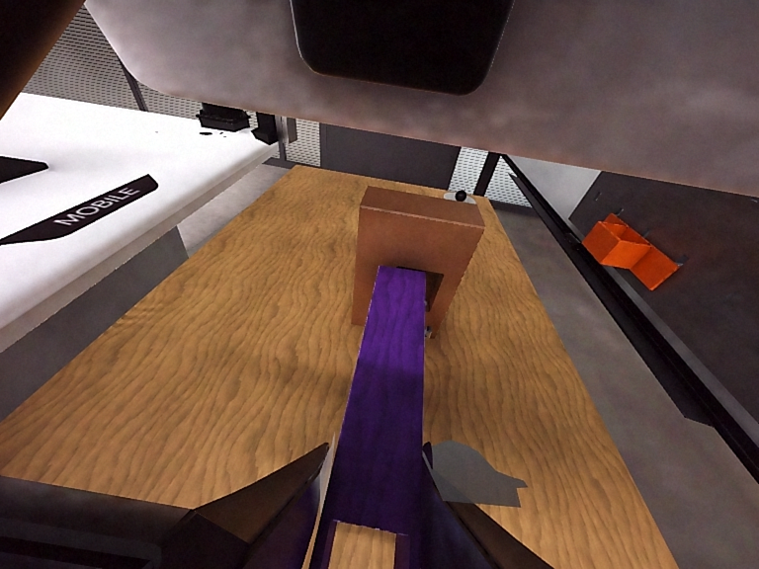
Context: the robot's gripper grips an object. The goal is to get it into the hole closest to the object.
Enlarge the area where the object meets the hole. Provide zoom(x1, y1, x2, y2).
zoom(260, 140, 620, 500)
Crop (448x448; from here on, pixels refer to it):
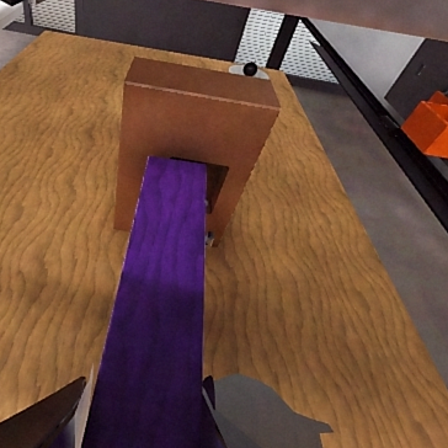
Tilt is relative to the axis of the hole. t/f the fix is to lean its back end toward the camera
true
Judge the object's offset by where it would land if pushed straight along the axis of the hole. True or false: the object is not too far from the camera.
True
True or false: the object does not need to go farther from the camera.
False
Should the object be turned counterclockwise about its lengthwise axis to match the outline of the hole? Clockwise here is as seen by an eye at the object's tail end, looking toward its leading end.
No
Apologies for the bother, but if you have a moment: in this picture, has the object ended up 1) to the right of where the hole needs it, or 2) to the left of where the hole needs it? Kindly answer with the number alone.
2
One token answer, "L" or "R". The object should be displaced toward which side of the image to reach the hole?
R
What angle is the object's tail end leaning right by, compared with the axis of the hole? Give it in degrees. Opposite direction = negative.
-1
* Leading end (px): (173, 184)
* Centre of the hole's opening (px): (192, 187)
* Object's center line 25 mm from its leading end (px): (168, 222)
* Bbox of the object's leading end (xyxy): [144, 154, 206, 210]
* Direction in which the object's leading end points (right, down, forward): [0.14, -0.68, 0.72]
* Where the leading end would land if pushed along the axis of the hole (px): (173, 178)
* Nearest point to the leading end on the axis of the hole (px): (192, 193)
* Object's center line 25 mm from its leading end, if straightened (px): (169, 221)
